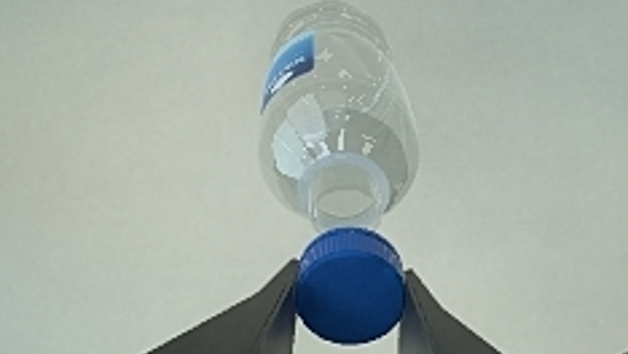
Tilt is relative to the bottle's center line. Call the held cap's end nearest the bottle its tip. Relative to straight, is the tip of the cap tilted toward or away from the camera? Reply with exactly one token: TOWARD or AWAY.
AWAY
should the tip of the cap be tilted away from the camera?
no
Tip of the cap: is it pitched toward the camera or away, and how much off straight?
Away, 12°
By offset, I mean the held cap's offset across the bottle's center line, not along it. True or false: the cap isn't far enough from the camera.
True
